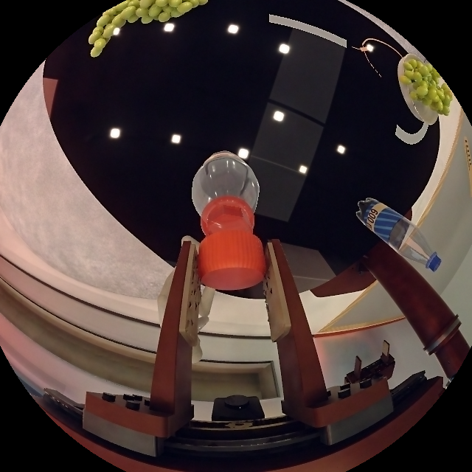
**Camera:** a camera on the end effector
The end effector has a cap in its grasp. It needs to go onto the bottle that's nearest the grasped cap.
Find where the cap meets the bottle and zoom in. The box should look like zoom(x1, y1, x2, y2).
zoom(170, 190, 270, 290)
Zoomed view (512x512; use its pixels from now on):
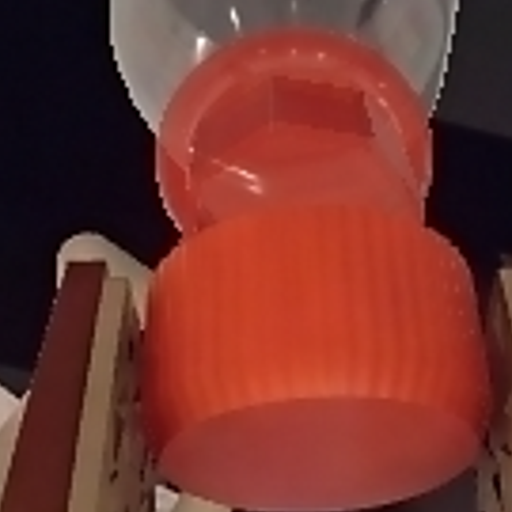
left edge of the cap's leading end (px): x=148, y=313
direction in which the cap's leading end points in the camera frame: [-0.07, -0.81, 0.58]
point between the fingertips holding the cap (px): x=314, y=351
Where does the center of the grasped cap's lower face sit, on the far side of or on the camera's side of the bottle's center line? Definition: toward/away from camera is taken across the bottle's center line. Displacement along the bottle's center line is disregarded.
far side
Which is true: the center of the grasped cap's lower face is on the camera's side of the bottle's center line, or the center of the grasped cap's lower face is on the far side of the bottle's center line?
far side
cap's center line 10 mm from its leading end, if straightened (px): x=315, y=370
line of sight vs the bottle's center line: 30.2°
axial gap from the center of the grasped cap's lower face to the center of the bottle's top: 7.7 mm
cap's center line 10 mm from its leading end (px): x=315, y=400
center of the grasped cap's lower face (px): x=310, y=303
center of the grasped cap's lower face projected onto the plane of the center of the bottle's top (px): x=306, y=259
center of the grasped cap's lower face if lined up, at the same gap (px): x=303, y=278
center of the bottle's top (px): x=300, y=236
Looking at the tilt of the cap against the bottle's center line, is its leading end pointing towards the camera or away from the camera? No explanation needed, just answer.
towards
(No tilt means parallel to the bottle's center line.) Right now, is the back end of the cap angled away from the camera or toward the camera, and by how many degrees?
Away from the camera, 24.5 degrees
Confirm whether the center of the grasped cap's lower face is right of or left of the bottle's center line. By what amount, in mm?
0.4 mm right
